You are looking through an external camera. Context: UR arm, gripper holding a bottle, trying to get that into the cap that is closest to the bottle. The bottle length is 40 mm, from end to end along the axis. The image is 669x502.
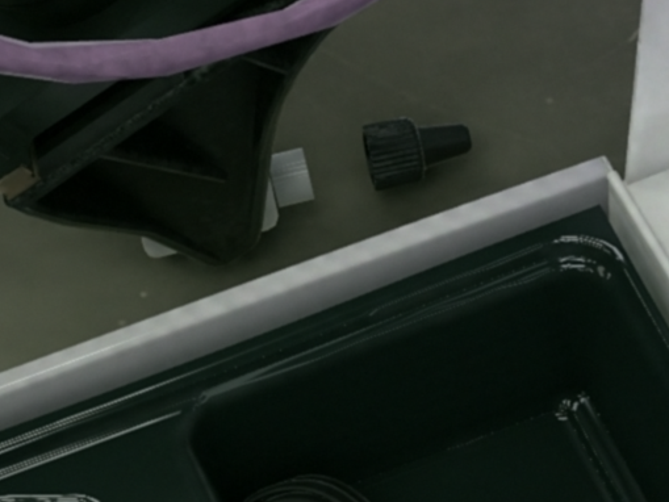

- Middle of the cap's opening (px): (368, 158)
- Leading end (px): (308, 173)
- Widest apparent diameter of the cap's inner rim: 56 px
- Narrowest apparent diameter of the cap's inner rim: 5 px
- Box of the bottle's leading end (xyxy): [302, 148, 314, 198]
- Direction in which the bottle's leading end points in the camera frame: [0.97, -0.24, -0.02]
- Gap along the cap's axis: 14.8 mm
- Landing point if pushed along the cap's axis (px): (371, 160)
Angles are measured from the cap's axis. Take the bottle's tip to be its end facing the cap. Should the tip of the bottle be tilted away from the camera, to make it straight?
Yes
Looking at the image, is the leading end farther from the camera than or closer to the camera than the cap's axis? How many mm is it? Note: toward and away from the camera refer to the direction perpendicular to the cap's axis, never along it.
Can't tell exactly from this view: probably between 10.0 mm closer and 5.0 mm farther. I'd look again from closer, or from another side.
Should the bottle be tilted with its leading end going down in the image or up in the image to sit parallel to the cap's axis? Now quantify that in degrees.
2 degrees down
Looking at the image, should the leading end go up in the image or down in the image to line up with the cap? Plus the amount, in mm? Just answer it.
0.5 mm up
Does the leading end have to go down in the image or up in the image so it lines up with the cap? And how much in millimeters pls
0.5 mm up
